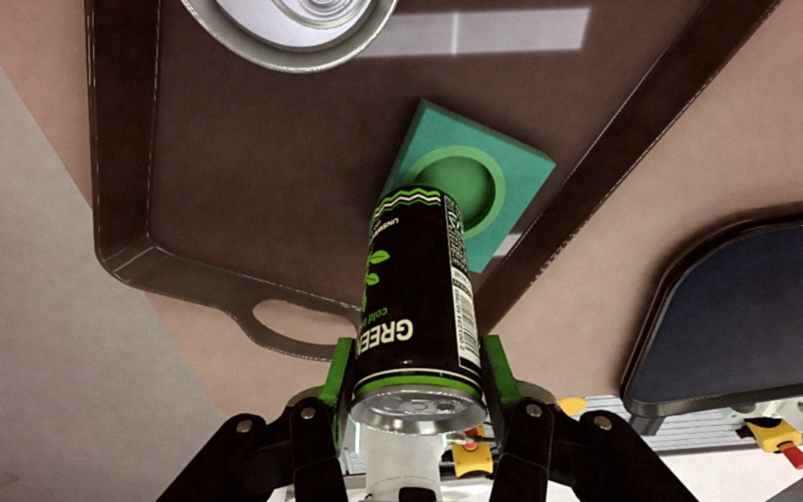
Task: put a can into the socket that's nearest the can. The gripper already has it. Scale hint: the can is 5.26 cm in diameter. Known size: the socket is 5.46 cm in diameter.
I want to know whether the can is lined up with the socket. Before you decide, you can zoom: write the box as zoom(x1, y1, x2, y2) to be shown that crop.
zoom(180, 52, 630, 502)
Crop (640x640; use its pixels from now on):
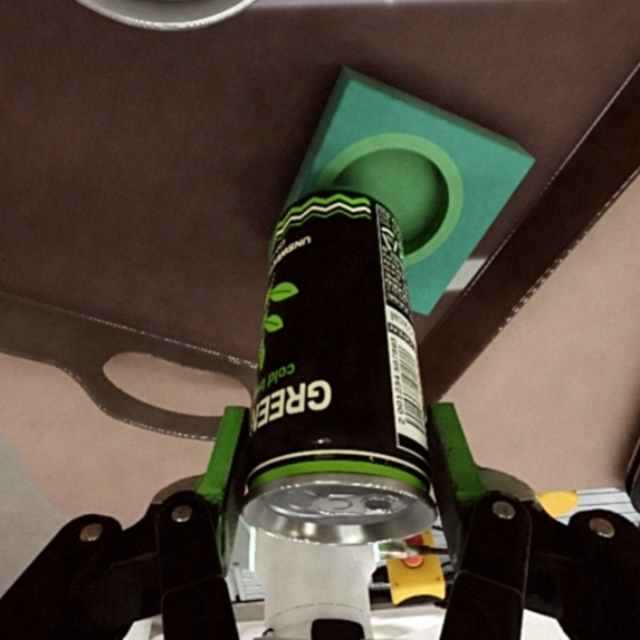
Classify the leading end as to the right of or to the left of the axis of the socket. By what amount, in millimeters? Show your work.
Leading end at (337, 225), socket at (386, 208)
Gap along the axis ≈ 4.8 mm
Pushed straight in, it lands at (336, 220)
Its miss has a component of 51.8 px to the left
Scale that way ≈ 2.3 px/mm
Offset = 51.8 / 2.3 = 22.5 mm
Answer: left, 22.5 mm
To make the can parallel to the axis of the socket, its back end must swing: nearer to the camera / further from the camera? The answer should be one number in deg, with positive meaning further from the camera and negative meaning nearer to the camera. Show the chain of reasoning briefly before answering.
If it were straight, the can would be seen about 30° from end-on
It's seen about 41° from end-on
Its back end leans 41 - 30 = 11° further from the camera, so its leading end points nearer to the camera
Answer: -11
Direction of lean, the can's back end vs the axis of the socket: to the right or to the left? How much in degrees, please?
left, 9 deg
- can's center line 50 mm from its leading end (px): (337, 316)
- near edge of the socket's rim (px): (371, 151)
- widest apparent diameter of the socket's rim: 128 px
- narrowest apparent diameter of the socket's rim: 109 px
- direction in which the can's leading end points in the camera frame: [0.03, -0.74, 0.67]
